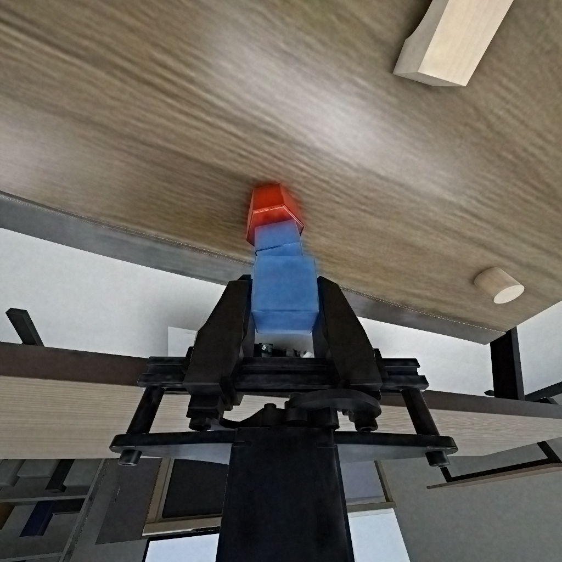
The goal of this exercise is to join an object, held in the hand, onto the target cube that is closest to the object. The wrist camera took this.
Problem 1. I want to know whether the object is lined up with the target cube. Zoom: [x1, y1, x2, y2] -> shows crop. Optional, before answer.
[190, 200, 360, 370]
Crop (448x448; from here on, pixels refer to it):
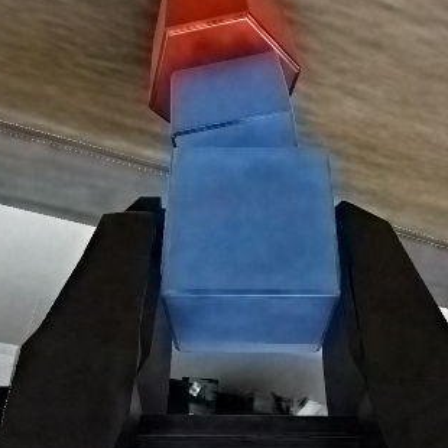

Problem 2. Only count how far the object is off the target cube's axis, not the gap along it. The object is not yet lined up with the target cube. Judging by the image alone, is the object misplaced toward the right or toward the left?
Toward the right

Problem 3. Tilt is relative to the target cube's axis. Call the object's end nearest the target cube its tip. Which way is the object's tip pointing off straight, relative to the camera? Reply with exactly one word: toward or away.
toward

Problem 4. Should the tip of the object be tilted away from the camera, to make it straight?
Yes

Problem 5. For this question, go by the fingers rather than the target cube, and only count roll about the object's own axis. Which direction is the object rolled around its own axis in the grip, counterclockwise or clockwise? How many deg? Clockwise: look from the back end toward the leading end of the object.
0°

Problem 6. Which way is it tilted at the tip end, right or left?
right

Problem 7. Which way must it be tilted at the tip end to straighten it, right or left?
left

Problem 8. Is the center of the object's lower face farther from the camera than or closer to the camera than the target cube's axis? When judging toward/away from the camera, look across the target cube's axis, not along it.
Closer

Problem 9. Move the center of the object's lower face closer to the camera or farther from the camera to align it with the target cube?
Farther

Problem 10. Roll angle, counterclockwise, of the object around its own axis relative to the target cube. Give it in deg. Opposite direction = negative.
-10

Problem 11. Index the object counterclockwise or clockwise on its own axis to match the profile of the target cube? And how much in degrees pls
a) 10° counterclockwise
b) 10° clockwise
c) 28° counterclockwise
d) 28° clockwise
a

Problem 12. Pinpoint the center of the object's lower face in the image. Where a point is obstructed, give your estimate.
(248, 190)

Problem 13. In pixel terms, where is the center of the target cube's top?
(242, 174)

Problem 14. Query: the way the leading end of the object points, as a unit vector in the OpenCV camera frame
[0.01, -0.86, 0.52]

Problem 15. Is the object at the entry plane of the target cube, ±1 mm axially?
No

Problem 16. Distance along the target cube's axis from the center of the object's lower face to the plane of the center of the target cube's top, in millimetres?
16.2 mm

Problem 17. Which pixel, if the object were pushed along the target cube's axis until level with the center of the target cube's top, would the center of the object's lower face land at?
(242, 145)

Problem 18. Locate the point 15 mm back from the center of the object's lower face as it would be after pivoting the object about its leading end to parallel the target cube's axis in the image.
(255, 242)
